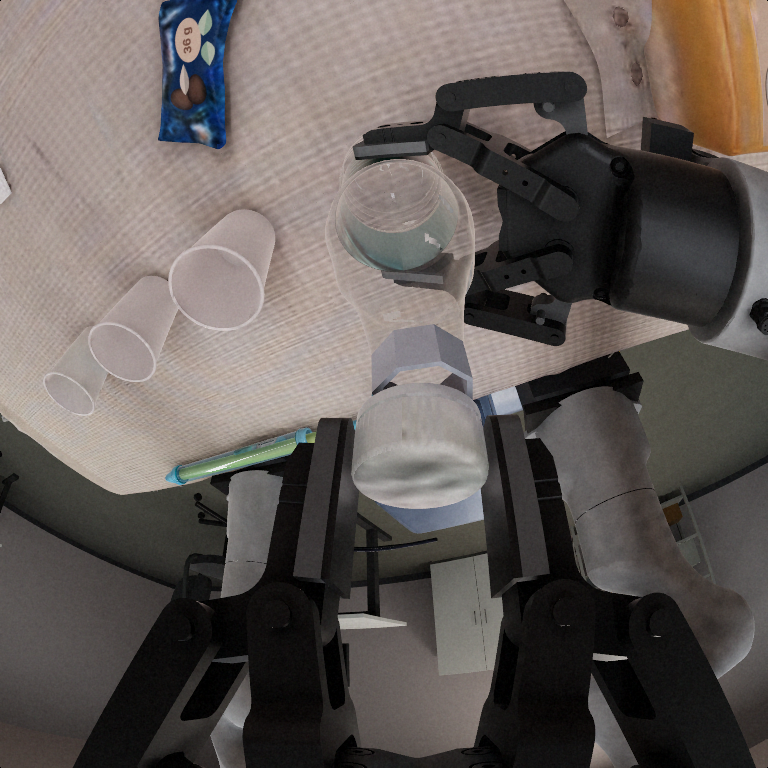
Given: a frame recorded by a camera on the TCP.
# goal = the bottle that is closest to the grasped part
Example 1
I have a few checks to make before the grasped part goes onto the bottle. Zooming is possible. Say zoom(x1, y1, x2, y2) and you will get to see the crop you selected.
zoom(300, 280, 520, 500)
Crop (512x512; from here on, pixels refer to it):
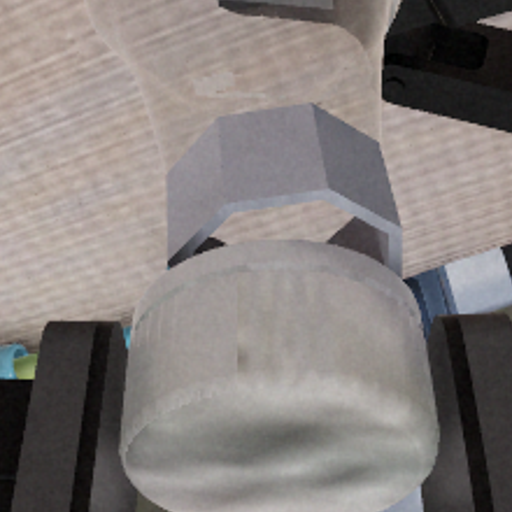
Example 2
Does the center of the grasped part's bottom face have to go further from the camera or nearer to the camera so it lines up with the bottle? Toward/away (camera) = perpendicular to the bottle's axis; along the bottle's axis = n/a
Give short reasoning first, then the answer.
Leading end at (276,335), bottle at (289,277)
Gap along the axis ≈ 3.7 mm
Pushed straight on, it lands at (273,308)
Its miss has a component of 28.9 px further from the camera
Scale that way ≈ 5.73 px/mm
Offset = 28.9 / 5.73 = 5.0 mm
=> nearer
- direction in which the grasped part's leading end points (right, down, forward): [0.03, -0.74, 0.67]
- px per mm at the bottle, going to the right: 9.4
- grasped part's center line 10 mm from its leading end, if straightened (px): (285,414)
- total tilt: 4°
